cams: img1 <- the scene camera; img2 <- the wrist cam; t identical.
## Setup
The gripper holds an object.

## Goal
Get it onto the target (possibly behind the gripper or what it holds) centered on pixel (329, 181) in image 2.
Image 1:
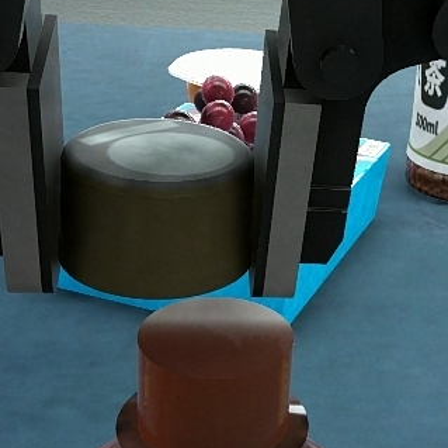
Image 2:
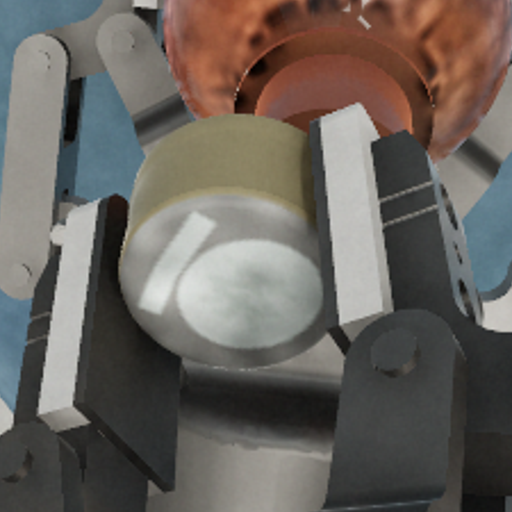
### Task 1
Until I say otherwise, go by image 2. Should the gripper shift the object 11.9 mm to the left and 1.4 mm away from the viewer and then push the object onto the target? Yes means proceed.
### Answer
No. That move goes the wrong way. Shift the object 11.9 mm to the right and 1.4 mm away from the viewer. Then slide it straight on.
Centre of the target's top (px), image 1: (216, 335)
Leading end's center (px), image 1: (157, 253)
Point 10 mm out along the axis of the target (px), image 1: (218, 280)
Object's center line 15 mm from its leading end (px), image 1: (159, 166)
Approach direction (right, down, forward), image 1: [-0.09, 0.90, 0.43]
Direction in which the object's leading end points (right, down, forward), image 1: [-0.11, 0.90, 0.42]
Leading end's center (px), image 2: (243, 208)
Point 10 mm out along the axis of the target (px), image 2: (327, 222)
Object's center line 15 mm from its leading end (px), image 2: (233, 276)
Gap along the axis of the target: 11.1 mm
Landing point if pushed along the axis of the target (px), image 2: (250, 164)
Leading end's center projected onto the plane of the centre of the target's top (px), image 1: (157, 312)
